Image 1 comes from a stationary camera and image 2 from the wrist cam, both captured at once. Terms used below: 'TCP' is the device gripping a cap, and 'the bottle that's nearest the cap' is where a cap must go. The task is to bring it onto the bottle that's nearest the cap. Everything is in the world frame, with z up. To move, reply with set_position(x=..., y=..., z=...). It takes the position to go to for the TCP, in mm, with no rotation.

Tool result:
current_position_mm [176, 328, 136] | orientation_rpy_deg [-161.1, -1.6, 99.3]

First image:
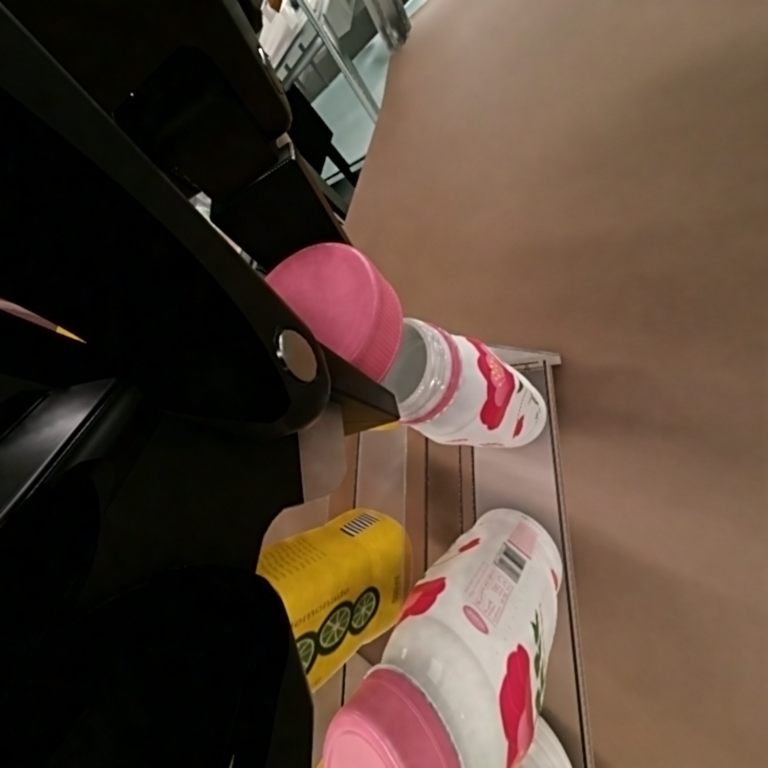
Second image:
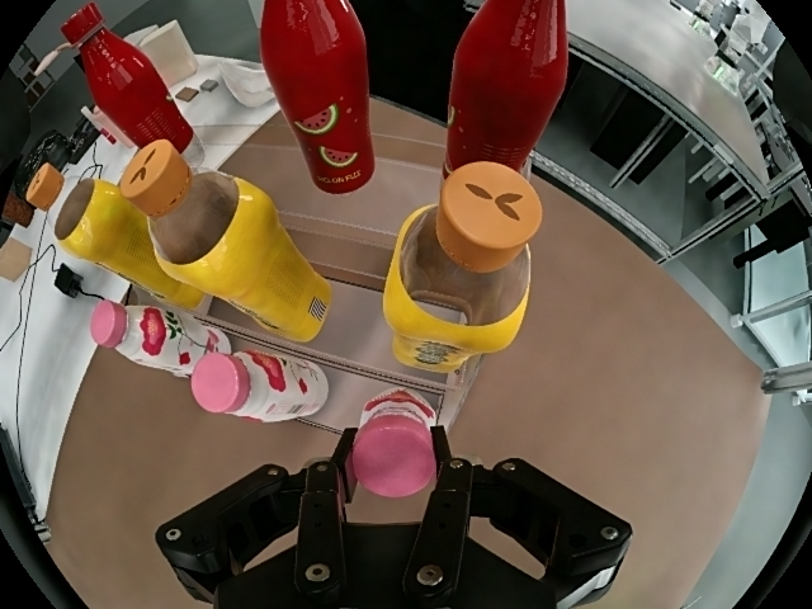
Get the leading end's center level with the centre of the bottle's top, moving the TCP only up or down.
set_position(x=176, y=328, z=110)

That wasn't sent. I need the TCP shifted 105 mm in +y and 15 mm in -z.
set_position(x=176, y=433, z=121)
